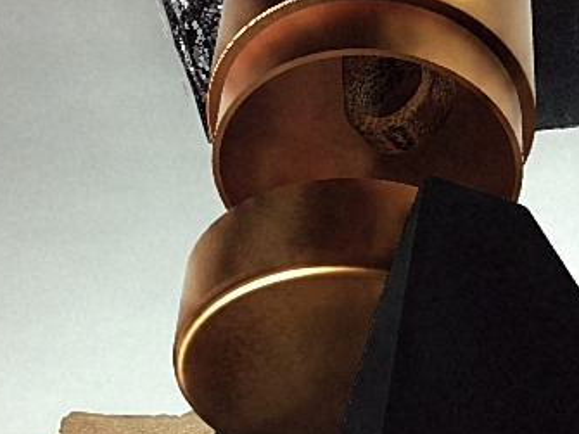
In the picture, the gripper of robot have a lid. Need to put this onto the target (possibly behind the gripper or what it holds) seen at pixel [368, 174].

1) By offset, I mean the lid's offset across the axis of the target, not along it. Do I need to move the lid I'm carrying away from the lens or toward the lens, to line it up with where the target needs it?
I need to move it toward the lens.
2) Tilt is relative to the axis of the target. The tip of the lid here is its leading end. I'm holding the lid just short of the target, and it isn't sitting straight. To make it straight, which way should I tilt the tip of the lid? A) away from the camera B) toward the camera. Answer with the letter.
A
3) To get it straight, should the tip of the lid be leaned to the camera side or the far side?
Lean it 4° to the far side.
